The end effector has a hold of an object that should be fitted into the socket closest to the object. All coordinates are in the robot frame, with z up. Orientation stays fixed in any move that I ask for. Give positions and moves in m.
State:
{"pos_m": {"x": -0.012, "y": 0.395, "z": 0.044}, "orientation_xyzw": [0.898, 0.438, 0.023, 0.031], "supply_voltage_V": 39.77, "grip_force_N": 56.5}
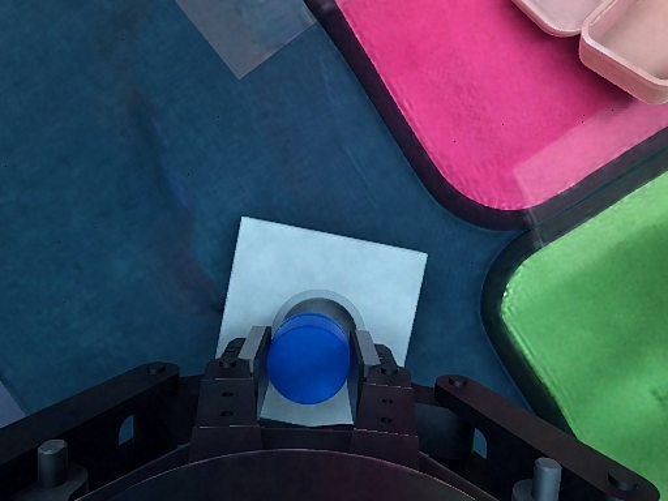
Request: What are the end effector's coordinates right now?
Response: {"x": -0.012, "y": 0.395, "z": 0.044}
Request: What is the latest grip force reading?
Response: 56.5 N
